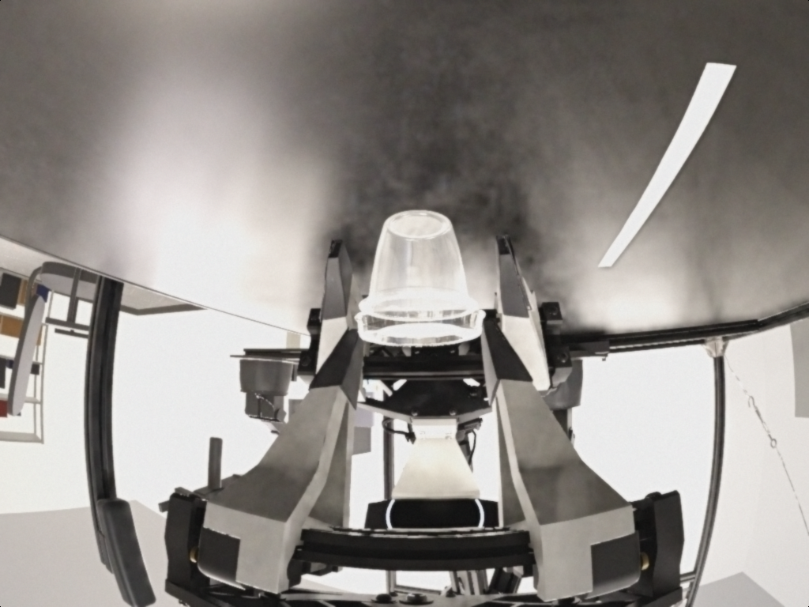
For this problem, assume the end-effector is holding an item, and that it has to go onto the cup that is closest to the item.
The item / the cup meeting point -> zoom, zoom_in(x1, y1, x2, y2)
zoom_in(320, 150, 570, 400)
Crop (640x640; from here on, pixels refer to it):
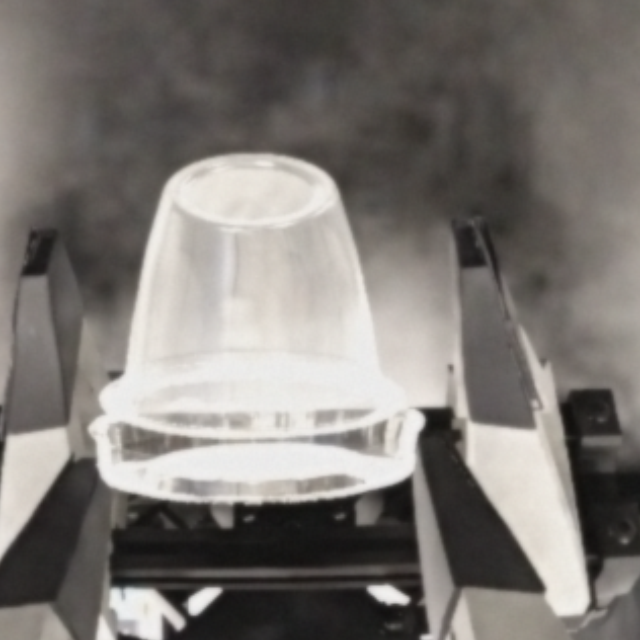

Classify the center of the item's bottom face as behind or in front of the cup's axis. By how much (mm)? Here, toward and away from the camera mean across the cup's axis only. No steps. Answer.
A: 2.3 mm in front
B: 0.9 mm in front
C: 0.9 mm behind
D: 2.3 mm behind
A

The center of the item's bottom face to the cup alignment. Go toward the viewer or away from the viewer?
Away

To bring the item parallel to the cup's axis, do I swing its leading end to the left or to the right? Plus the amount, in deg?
Right, 1°

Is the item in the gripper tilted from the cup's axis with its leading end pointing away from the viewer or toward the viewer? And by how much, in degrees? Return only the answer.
Away, 1°
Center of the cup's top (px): [252, 411]
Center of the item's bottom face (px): [256, 431]
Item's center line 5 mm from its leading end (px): [257, 465]
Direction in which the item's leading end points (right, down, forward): [-0.02, -0.97, 0.24]
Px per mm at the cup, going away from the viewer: 1.4
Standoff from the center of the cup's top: 3.4 mm
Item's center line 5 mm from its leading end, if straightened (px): [256, 465]
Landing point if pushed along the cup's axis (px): [256, 408]
